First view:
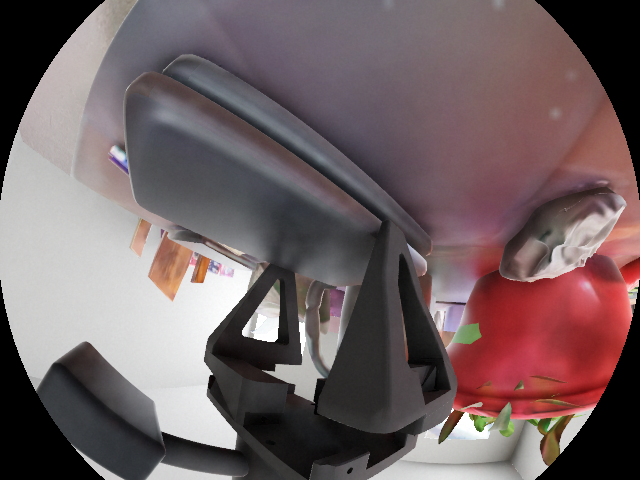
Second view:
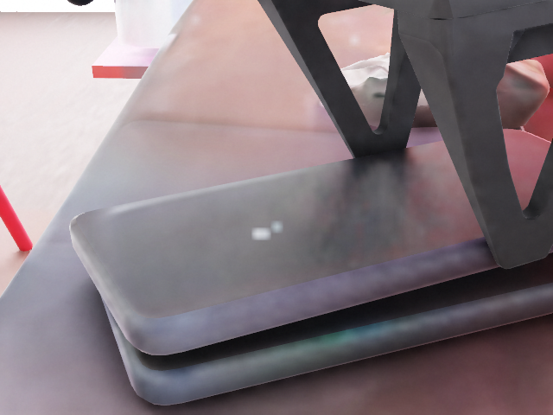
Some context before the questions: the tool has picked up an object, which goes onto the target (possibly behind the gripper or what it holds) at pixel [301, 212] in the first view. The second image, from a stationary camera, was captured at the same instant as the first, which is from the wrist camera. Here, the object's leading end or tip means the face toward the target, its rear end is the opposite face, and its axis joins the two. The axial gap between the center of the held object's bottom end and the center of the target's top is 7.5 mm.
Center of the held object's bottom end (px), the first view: [285, 223]
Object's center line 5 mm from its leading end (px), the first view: [283, 231]
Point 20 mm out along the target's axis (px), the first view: [292, 249]
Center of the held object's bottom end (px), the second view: [360, 235]
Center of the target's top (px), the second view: [370, 246]
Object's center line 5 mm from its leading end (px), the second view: [359, 220]
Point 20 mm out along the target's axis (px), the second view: [372, 190]
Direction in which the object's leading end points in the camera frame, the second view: [0.08, 0.92, 0.38]
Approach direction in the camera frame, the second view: [0.02, 0.88, 0.47]
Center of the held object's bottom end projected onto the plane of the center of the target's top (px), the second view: [359, 256]
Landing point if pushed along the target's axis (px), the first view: [289, 209]
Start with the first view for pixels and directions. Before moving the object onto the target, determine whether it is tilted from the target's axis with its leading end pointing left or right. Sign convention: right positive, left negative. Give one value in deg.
-2
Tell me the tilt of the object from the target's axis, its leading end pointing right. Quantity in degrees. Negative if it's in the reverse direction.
-2
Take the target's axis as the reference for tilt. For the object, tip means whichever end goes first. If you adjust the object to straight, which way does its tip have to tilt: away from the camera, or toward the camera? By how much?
Toward the camera, 7 degrees
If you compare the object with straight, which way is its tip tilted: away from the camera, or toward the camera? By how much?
Away from the camera, 7 degrees
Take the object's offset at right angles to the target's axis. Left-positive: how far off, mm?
6.8 mm
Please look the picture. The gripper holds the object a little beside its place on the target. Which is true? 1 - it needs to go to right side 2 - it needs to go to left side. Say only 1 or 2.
1
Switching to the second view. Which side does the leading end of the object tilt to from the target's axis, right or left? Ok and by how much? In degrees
4 deg right
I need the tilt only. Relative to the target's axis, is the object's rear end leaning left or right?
Left
